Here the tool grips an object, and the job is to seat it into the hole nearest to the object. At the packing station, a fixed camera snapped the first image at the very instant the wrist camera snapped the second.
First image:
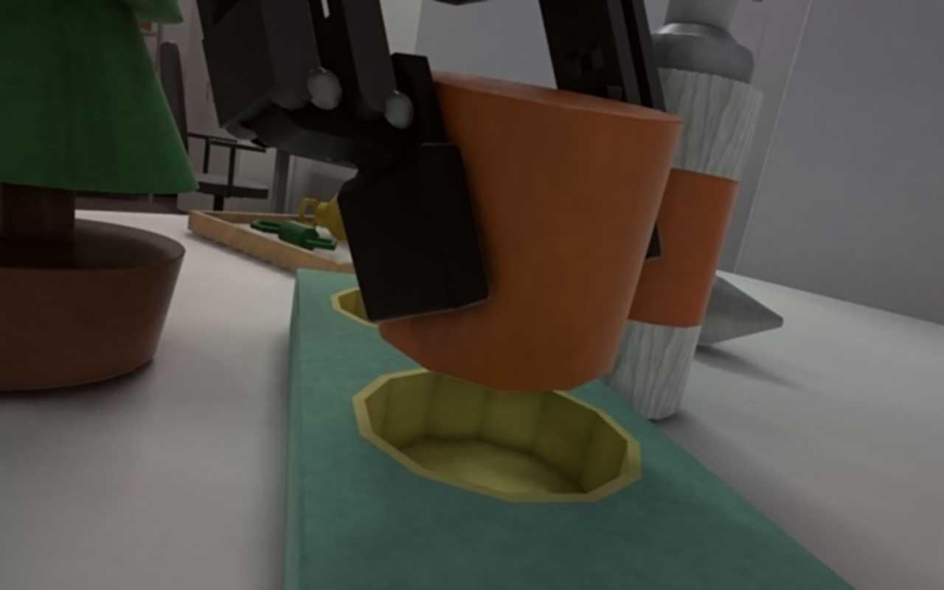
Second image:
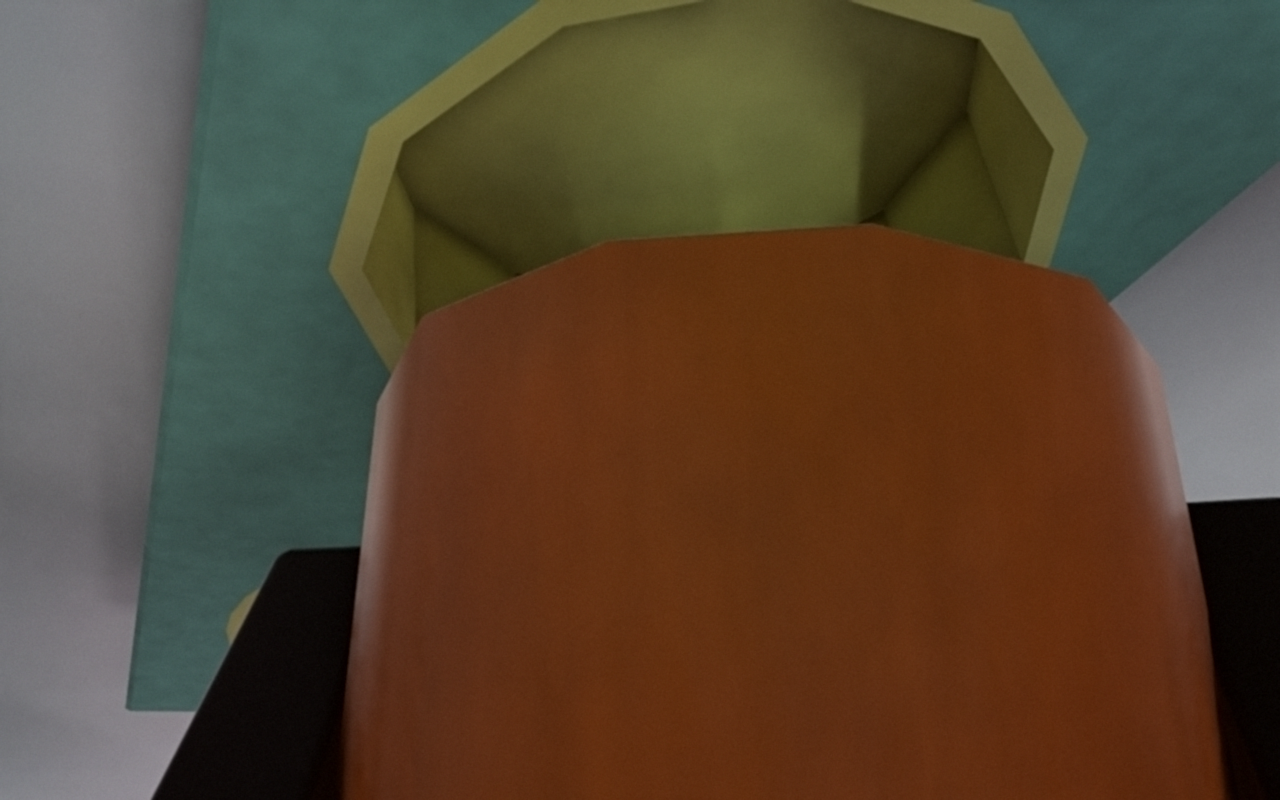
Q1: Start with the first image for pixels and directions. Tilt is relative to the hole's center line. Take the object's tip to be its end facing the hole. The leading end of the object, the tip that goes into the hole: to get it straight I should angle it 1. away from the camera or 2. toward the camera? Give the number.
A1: 2

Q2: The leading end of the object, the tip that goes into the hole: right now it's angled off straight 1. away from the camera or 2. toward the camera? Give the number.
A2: 1

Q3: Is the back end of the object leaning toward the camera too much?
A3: Yes

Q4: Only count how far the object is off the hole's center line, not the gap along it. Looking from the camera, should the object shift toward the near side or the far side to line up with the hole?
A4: Near side

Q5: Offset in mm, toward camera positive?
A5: -3.9 mm

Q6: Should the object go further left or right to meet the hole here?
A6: right

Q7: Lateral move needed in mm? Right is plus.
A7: 3.7 mm

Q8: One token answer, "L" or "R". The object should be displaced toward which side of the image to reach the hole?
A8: R
